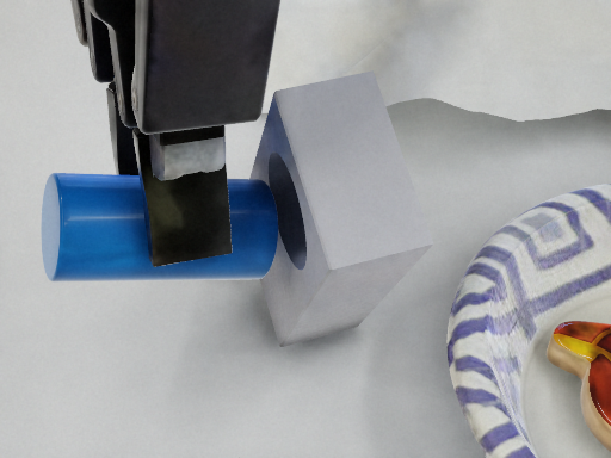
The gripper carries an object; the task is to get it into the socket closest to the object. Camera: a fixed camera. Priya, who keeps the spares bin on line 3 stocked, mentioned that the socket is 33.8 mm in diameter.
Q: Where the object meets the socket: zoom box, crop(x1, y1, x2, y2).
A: crop(70, 40, 420, 390)
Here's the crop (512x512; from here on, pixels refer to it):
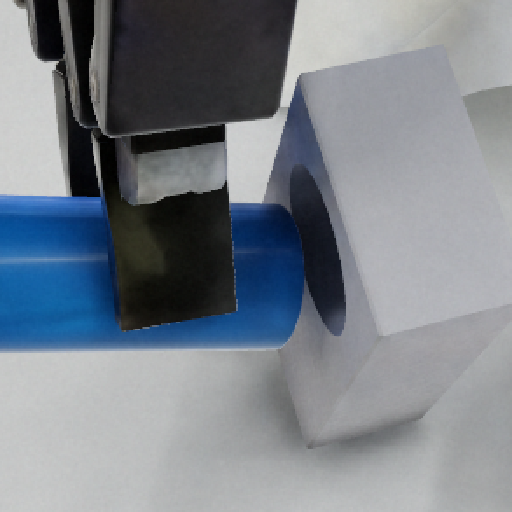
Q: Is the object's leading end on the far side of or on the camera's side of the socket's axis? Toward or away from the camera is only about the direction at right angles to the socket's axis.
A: far side
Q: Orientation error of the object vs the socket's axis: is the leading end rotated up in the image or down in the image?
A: down
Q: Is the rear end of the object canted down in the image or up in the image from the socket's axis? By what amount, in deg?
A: 13 degrees up
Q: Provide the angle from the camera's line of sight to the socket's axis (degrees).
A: 77
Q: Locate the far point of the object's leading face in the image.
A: (250, 279)
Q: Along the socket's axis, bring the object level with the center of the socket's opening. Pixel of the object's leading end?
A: (305, 269)
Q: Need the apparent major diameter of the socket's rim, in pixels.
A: 177
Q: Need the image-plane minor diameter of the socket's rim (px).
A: 39
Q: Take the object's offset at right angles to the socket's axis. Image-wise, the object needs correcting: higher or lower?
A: Higher
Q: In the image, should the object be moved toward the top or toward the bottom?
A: Top
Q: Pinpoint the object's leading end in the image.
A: (276, 276)
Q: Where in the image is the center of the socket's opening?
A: (316, 249)
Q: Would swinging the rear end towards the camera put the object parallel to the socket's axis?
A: no
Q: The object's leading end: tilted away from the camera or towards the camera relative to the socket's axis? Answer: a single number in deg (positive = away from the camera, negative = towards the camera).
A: 12
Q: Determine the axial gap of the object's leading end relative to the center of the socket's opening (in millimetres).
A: 5.9
